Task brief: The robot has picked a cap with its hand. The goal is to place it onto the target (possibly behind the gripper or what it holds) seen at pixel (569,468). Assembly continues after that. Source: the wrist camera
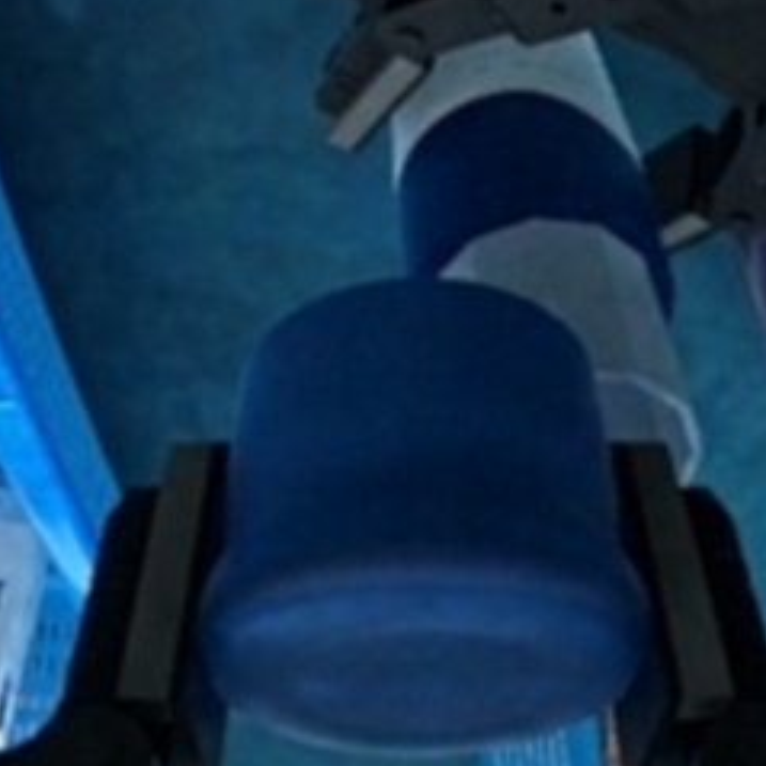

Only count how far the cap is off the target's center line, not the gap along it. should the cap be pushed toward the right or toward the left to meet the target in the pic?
toward the right
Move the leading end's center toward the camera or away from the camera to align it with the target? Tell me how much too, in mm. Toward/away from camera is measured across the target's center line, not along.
Away, 22 mm
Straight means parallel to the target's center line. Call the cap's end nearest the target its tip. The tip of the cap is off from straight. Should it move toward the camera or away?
away
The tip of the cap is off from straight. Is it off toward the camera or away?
toward
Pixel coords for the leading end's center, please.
(418, 406)
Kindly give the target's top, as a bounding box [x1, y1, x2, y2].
[433, 368, 702, 549]
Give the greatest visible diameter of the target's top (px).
269 px
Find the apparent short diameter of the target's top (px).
175 px
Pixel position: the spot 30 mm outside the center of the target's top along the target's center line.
(597, 645)
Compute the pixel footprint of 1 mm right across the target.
6.9
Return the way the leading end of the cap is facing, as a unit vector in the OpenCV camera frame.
[0.00, -0.80, 0.61]
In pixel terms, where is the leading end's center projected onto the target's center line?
(574, 498)
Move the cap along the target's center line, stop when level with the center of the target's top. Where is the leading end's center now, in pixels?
(417, 375)
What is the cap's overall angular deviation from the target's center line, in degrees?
6 degrees
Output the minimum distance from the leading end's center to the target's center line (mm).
29 mm
